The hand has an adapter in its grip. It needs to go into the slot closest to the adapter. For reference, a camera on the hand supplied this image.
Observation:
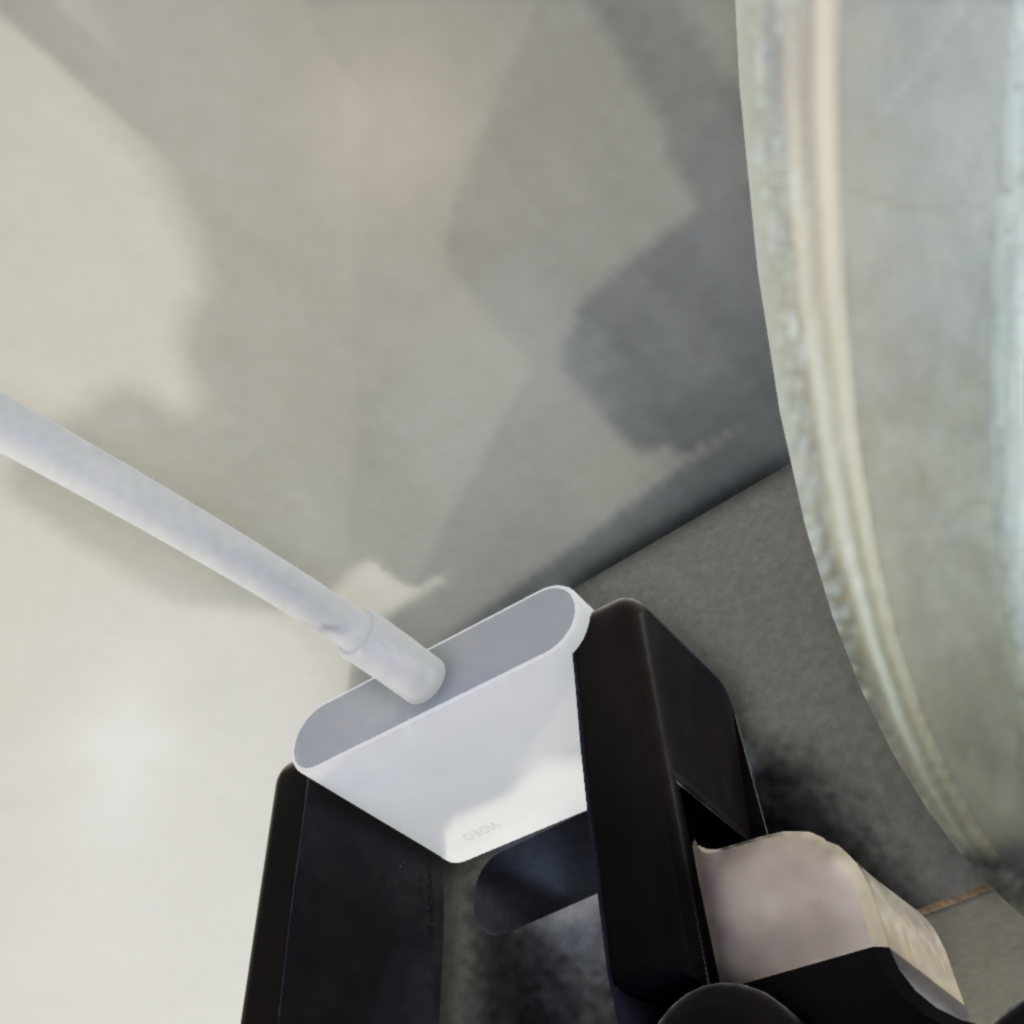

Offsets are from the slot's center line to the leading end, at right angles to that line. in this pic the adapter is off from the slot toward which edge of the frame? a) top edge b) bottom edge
a

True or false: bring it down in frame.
True

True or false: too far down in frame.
False

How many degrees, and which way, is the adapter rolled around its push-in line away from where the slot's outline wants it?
2° clockwise.

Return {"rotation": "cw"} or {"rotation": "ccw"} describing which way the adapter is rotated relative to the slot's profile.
{"rotation": "cw"}

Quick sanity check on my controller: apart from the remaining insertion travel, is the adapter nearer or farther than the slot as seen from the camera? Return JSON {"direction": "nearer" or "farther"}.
{"direction": "farther"}

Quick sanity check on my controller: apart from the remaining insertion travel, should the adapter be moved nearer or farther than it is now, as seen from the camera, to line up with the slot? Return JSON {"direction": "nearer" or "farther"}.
{"direction": "nearer"}

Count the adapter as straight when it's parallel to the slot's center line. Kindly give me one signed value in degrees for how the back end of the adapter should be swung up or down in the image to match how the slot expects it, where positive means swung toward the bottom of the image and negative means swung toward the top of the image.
+2°

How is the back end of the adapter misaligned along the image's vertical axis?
Tilted up
